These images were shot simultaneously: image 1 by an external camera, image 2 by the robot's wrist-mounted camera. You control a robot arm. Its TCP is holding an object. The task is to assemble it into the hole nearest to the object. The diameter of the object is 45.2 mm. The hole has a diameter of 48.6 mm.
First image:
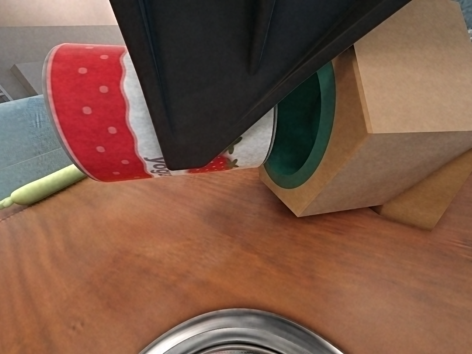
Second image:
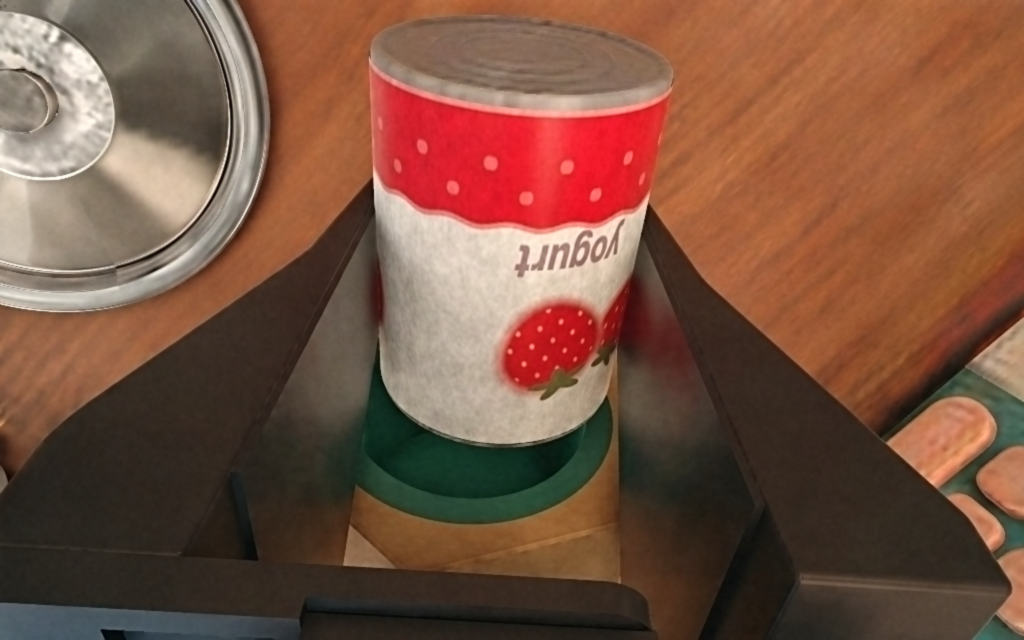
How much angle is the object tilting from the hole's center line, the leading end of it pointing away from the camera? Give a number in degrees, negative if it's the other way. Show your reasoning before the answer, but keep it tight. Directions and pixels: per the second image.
Leading end at [495, 367]
50 mm back along its center line: [516, 123]
If it were straight, that would be at [518, 127]
The difference has a component of 4.1 px away from the camera
At about 2.42 px/mm, that's 4.1 / 2.42 = 1.7 mm
Its rear end leans asin(1.7 / 50) = 2° that way, so its leading end points towards the camera
=> -2

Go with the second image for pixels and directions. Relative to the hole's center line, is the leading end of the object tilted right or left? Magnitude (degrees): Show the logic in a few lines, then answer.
Leading end at [495, 367]
50 mm back along its center line: [516, 123]
If it were straight, that would be at [518, 127]
The difference has a component of 1.2 px left
At about 6.35 px/mm, that's 1.2 / 6.35 = 0.2 mm
Its rear end leans asin(0.2 / 50) = 0° that way
=> 0°

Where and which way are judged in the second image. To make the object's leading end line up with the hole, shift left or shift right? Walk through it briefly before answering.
Leading end at [495, 367], hole at [470, 404]
Gap along the axis ≈ 10.8 mm
Pushed straight in, it lands at [492, 406]
Its miss has a component of 21.8 px right
Scale that way ≈ 4.79 px/mm
Offset = 21.8 / 4.79 = 4.6 mm
=> Left
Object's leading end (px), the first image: [254, 115]
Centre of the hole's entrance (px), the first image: [281, 120]
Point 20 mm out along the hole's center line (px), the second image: [475, 329]
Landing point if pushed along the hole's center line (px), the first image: [277, 115]
